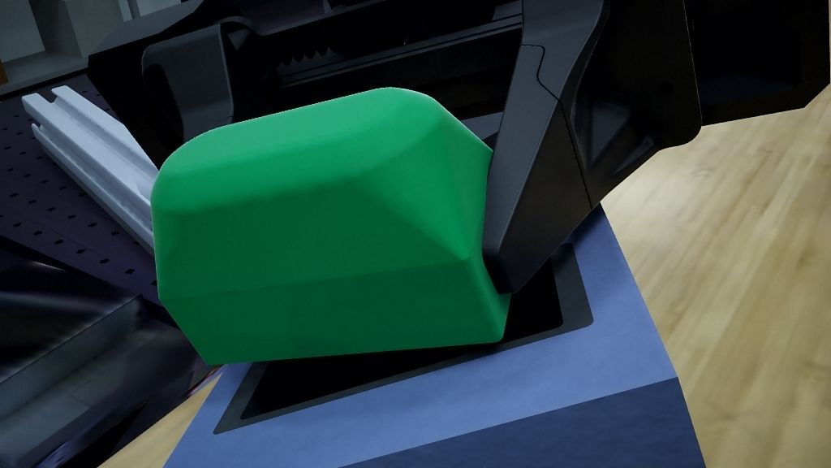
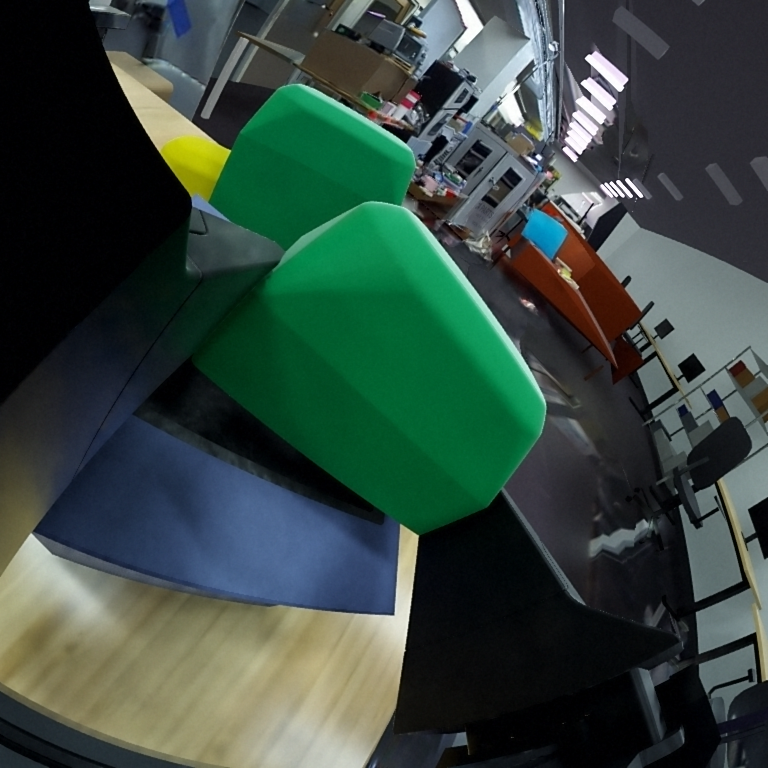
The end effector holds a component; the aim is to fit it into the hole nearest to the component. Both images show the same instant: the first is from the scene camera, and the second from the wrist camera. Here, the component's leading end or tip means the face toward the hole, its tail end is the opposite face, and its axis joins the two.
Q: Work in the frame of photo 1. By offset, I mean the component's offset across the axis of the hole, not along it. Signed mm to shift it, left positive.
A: -4.3 mm
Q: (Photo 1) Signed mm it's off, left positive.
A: 4.3 mm
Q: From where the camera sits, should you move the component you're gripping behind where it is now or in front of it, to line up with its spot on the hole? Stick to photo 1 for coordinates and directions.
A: In front
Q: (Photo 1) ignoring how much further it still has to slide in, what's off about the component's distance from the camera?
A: it's too far
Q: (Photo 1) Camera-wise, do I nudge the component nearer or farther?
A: nearer
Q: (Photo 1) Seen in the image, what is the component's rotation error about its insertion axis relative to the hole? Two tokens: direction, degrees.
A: clockwise 14
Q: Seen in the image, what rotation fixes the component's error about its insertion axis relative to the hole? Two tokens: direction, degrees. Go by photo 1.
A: anticlockwise 14
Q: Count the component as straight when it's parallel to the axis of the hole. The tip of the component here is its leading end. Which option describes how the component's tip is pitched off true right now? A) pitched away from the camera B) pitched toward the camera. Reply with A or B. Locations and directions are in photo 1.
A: A
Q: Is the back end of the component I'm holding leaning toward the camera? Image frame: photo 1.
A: Yes.
